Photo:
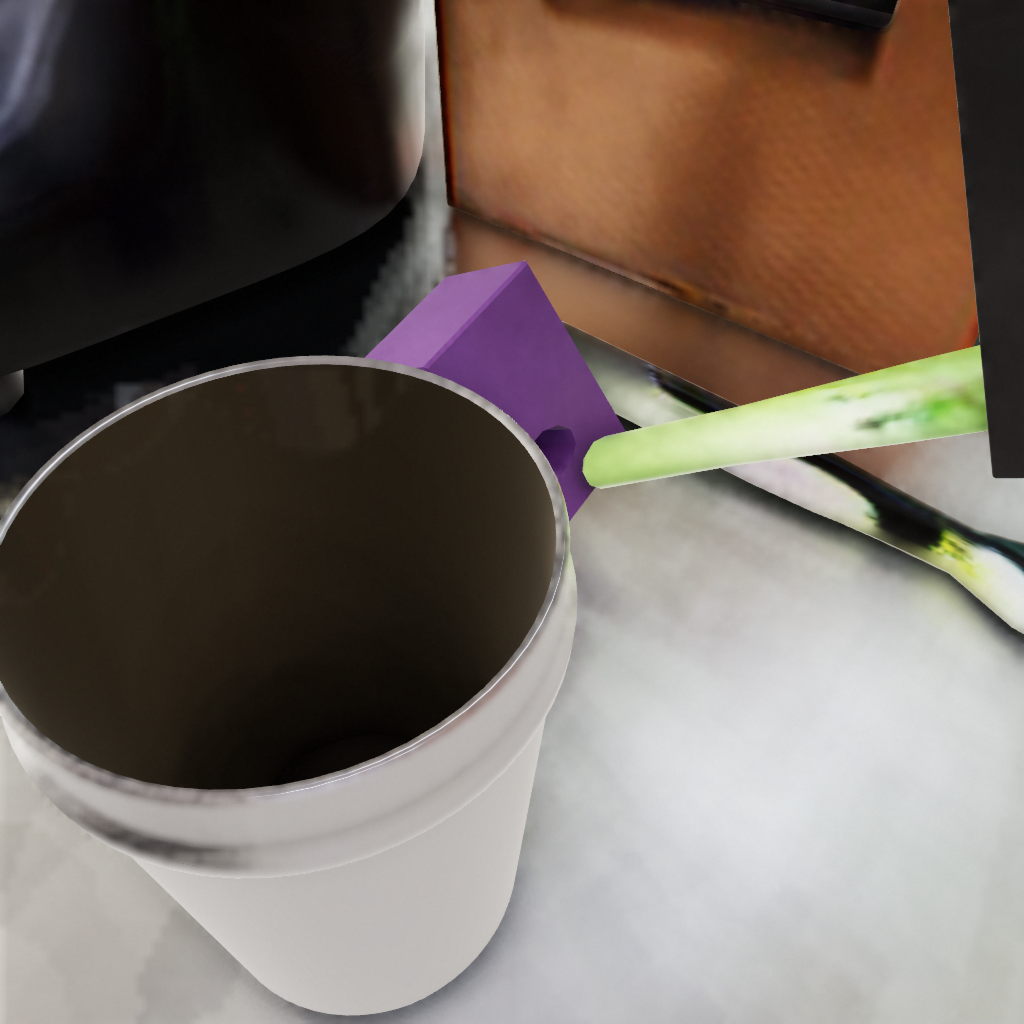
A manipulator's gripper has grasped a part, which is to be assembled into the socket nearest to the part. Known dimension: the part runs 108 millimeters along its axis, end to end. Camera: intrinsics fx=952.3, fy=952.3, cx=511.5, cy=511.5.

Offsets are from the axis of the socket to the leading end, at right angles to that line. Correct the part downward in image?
No
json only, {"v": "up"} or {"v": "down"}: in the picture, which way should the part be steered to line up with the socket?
{"v": "up"}
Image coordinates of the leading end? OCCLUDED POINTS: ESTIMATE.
[594, 464]
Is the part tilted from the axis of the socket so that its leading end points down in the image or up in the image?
Down
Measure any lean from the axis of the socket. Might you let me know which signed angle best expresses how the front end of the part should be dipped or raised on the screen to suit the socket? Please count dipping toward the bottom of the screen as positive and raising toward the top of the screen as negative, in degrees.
-10°
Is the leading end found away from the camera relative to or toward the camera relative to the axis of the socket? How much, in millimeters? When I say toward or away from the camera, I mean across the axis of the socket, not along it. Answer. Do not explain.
7 mm away
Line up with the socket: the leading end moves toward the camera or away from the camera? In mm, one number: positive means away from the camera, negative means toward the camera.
-7
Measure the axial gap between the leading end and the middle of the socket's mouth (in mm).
4
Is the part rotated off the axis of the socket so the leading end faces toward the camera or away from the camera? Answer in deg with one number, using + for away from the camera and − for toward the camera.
-6
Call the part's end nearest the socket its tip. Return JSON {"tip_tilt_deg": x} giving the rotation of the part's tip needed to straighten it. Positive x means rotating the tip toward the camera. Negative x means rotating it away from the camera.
{"tip_tilt_deg": -6}
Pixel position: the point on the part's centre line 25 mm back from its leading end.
[720, 439]
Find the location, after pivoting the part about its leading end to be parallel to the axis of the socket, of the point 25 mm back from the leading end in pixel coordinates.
[711, 467]
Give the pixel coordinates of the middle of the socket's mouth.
[551, 453]
